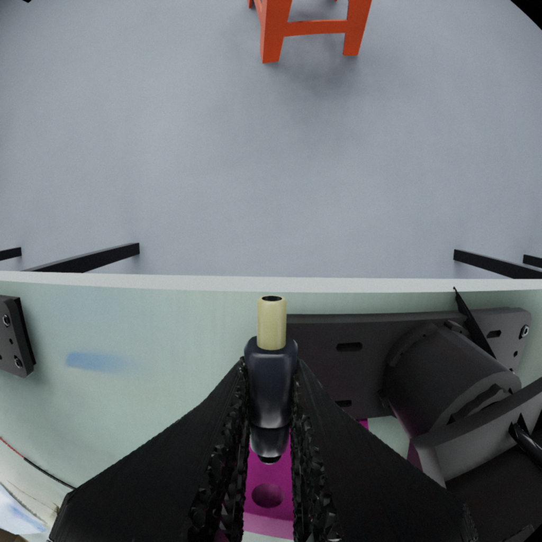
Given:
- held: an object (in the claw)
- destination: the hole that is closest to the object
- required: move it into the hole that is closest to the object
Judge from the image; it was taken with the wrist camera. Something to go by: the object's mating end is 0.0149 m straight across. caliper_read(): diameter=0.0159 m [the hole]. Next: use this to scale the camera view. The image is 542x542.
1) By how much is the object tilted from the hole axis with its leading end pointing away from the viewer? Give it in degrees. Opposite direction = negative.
-2
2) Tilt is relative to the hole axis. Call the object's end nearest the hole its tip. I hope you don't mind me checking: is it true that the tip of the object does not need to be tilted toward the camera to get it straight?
Yes
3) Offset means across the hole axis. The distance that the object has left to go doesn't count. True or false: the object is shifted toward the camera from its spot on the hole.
True
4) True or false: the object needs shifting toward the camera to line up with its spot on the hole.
False
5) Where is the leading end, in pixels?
(269, 457)
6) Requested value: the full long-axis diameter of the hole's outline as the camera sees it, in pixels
33 px
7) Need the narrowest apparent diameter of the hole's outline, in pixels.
25 px
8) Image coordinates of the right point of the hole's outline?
(284, 495)
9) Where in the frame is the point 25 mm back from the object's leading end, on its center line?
(270, 412)
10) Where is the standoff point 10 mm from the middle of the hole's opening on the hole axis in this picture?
(268, 484)
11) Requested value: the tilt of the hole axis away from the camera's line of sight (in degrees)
32°
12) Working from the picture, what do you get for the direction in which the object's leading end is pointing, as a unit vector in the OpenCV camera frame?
[-0.01, 0.99, 0.17]
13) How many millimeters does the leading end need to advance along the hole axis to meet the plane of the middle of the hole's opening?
35 mm
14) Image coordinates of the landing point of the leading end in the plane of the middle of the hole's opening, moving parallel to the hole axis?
(267, 499)
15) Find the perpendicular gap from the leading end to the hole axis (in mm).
3 mm
